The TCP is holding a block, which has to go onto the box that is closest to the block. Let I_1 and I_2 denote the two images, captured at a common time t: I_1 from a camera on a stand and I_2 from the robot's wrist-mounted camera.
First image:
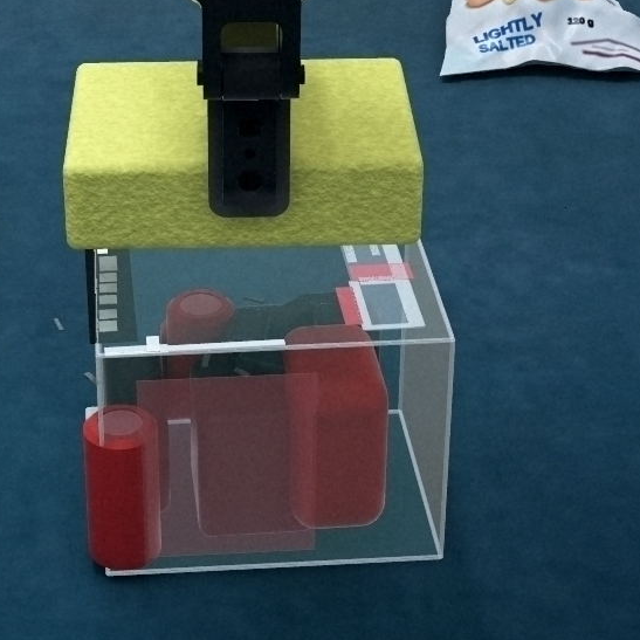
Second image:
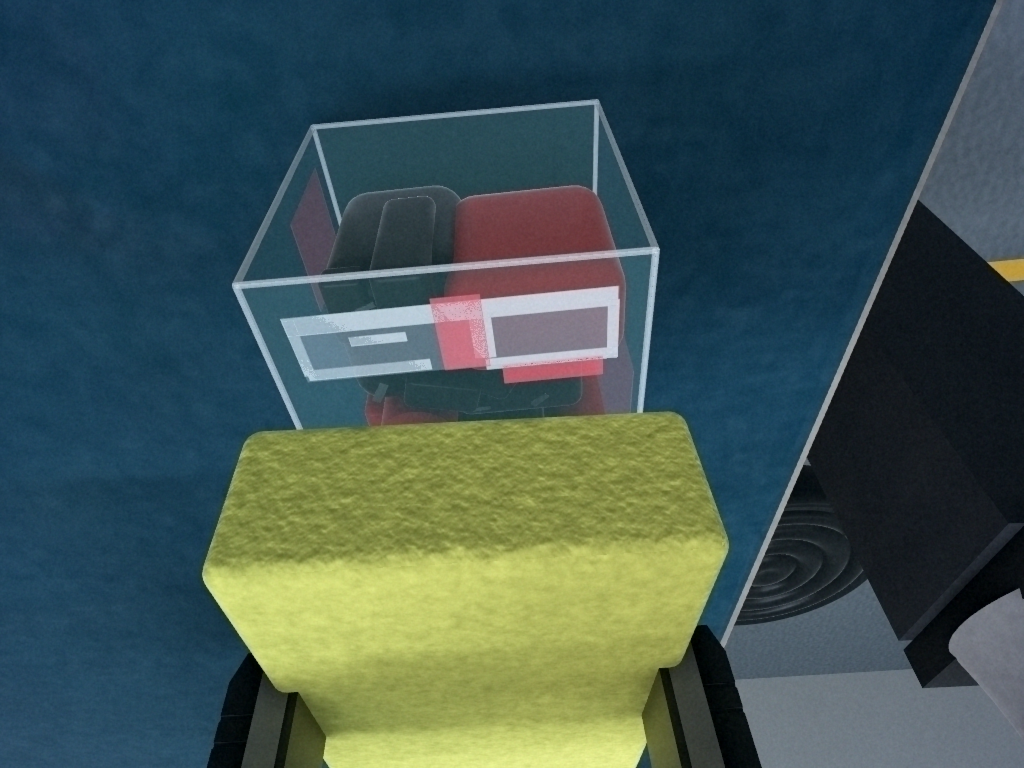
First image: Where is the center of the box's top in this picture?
(259, 275)
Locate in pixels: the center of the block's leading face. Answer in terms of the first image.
(241, 190)
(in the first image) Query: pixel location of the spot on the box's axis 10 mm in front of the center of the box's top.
(259, 246)
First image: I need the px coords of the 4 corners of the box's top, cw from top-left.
(84, 220), (411, 206), (457, 338), (86, 355)
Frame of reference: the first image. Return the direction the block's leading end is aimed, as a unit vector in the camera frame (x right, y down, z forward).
[0.02, 0.88, 0.48]
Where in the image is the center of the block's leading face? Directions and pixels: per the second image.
(480, 573)
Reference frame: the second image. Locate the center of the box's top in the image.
(475, 451)
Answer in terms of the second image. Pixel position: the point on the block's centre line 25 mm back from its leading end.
(483, 696)
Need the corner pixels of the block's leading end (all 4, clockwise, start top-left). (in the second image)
(246, 425), (682, 404), (617, 659), (356, 676)
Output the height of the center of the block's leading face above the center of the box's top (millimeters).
29 mm
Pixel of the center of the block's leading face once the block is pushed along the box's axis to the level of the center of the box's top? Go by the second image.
(479, 465)
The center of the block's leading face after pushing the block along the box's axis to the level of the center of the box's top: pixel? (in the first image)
(241, 277)
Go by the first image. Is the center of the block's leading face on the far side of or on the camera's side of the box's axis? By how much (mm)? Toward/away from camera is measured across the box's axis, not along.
Camera's side, 1 mm
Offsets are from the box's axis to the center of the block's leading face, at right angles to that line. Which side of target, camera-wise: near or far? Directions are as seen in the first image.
Near.
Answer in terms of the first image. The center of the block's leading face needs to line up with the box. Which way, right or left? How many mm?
Right, 5 mm
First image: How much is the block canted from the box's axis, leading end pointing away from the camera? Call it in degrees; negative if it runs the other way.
1.0
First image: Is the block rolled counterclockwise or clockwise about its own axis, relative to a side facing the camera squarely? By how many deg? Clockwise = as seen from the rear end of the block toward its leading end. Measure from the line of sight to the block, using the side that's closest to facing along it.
Counterclockwise, 0.8°
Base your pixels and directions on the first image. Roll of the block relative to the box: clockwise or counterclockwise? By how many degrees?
Clockwise, 3.7°
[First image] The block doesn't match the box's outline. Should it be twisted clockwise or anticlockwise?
anticlockwise
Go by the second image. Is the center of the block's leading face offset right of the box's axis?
Yes
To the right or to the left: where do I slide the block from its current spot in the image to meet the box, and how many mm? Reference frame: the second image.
To the left, 1 mm
